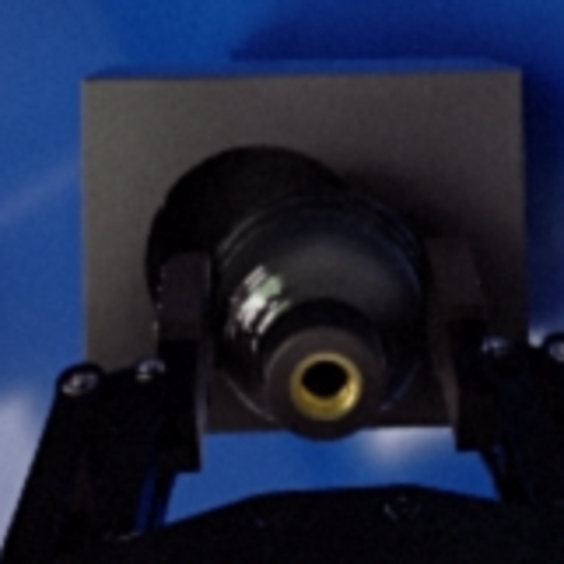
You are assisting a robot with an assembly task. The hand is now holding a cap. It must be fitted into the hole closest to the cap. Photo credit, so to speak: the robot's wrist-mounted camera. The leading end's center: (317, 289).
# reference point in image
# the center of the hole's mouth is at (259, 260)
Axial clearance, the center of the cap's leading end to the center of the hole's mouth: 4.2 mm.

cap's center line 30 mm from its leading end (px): (325, 382)
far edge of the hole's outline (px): (257, 376)
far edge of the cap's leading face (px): (314, 391)
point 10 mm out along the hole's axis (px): (257, 276)
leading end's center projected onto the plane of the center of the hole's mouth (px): (316, 282)

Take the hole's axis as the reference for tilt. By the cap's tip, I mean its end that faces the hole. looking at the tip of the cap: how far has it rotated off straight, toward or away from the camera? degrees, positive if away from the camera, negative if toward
-9°

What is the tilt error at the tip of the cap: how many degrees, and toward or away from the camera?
9° toward the camera

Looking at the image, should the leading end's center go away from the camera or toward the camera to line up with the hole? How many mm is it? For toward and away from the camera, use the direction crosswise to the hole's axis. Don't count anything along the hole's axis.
toward, 4.1 mm

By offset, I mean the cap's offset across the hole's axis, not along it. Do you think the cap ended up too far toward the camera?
No
